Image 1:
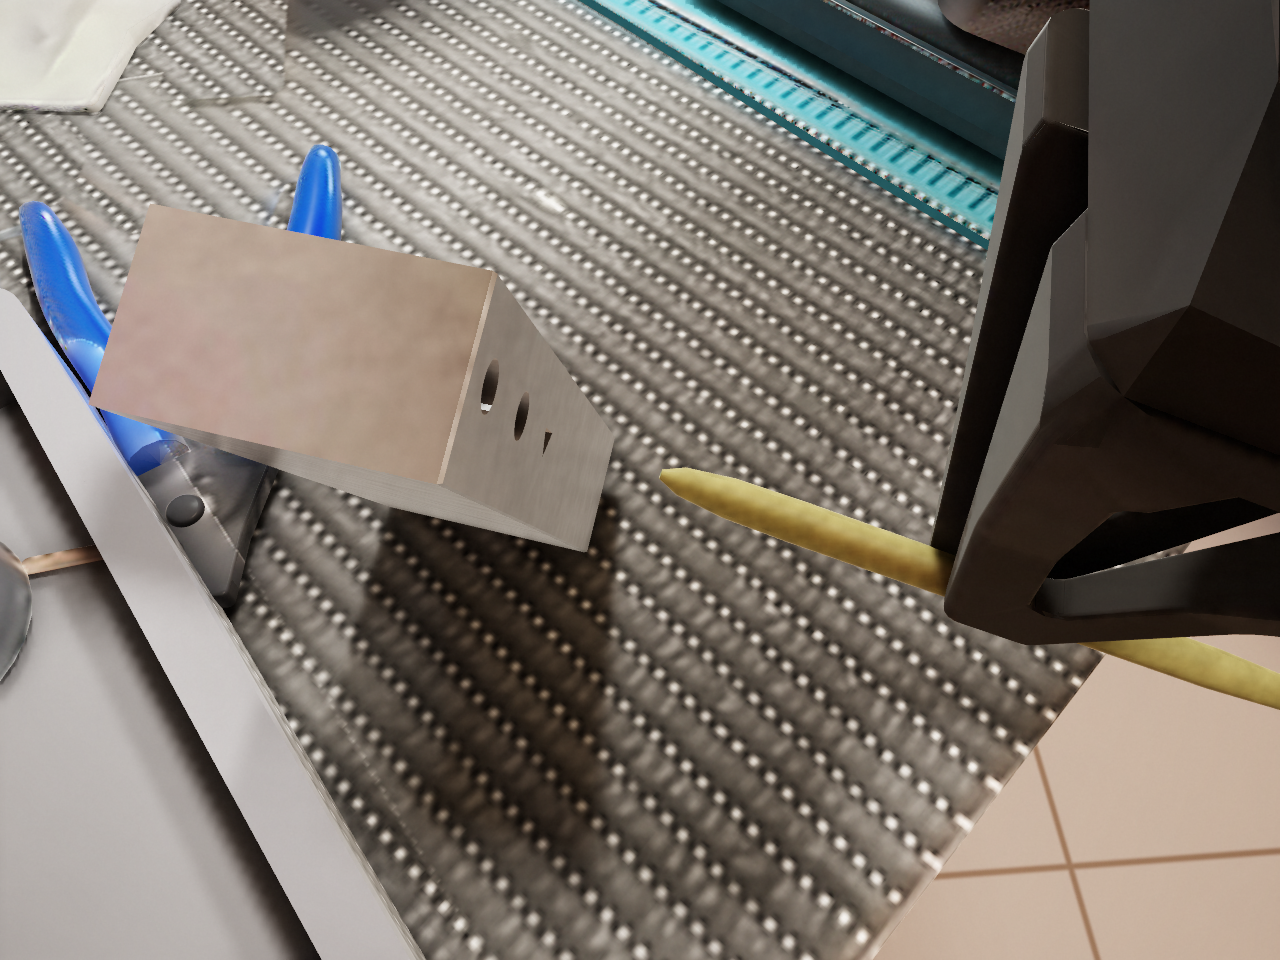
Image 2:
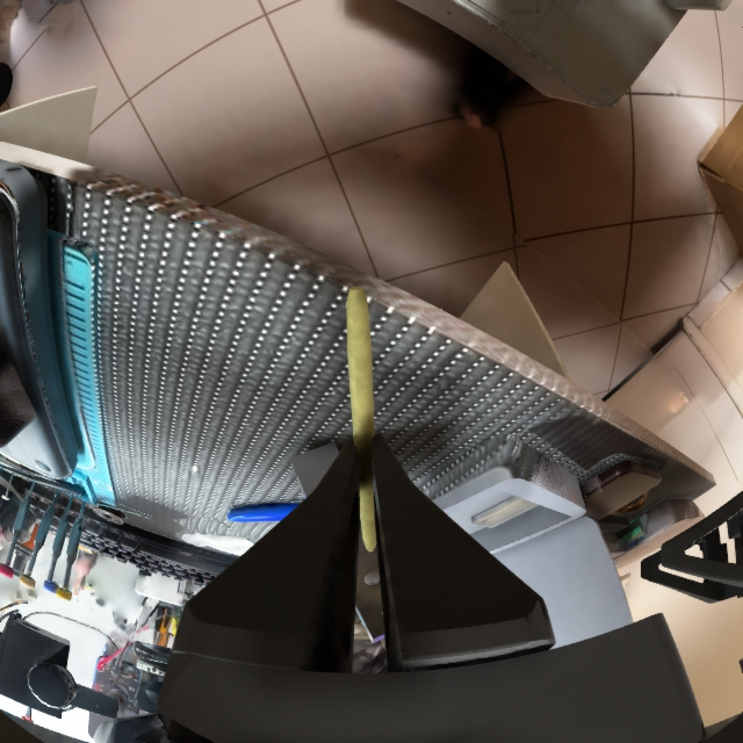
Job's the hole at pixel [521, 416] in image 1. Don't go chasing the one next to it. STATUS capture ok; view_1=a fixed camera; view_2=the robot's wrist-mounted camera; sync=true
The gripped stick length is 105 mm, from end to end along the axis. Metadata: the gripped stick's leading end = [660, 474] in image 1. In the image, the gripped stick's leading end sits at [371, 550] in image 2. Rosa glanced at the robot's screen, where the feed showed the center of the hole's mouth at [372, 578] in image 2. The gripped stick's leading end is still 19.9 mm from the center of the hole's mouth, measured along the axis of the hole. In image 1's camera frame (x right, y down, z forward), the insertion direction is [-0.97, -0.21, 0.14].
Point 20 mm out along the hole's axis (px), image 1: [661, 446]
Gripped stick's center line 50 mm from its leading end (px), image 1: [977, 585]
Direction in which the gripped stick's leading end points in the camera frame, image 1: [-0.94, -0.33, -0.11]
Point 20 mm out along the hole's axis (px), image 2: [372, 568]
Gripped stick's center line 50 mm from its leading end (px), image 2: [365, 464]
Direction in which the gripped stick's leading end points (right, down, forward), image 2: [0.03, 0.87, 0.50]
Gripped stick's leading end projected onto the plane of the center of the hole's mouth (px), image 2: [371, 563]
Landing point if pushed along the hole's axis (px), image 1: [527, 444]

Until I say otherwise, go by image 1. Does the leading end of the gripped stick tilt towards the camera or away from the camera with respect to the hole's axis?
Towards

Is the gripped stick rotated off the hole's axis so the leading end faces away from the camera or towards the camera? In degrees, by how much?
Towards, 14 deg

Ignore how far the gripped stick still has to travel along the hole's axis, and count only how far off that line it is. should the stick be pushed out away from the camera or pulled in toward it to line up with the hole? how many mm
pulled in toward the camera, 6 mm

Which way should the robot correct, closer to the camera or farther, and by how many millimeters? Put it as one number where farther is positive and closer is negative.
-6 mm

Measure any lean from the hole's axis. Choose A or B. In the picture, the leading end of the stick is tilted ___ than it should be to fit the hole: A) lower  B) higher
B

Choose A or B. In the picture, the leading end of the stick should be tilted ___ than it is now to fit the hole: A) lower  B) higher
A
